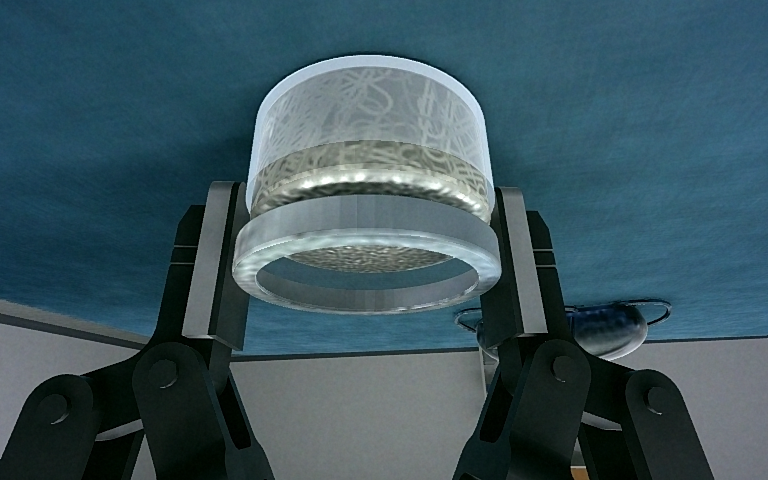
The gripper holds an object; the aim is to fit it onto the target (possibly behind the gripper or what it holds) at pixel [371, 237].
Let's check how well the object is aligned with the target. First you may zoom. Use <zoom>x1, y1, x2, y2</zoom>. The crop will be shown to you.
<zoom>170, 0, 640, 470</zoom>
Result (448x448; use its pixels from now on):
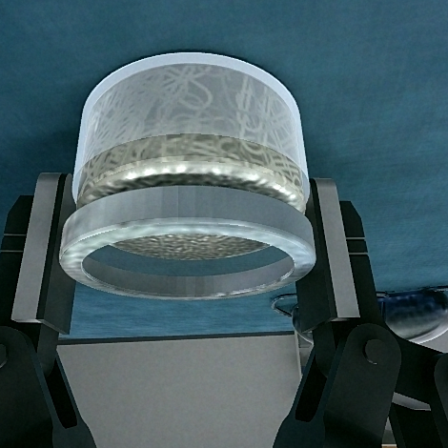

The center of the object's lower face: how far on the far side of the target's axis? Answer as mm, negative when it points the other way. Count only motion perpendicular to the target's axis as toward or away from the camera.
5.1

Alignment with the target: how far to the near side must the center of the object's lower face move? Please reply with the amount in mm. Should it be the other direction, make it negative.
5.1

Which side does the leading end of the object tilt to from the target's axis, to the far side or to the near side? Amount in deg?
0°

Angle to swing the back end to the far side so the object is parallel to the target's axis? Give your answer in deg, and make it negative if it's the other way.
0

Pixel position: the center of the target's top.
[192, 225]

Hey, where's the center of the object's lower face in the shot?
[189, 243]

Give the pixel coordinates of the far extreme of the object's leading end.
[189, 277]

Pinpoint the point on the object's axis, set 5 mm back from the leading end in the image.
[189, 262]

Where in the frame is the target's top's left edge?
[79, 225]

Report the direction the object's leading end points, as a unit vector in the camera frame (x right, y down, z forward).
[-0.02, -0.92, 0.39]

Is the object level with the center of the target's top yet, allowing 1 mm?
no

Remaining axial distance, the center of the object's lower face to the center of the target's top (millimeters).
2.9 mm

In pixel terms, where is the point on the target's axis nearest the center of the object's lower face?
[192, 236]

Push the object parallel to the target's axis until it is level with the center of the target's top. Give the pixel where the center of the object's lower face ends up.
[189, 233]

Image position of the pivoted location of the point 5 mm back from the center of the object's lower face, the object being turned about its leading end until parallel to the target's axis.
[189, 262]
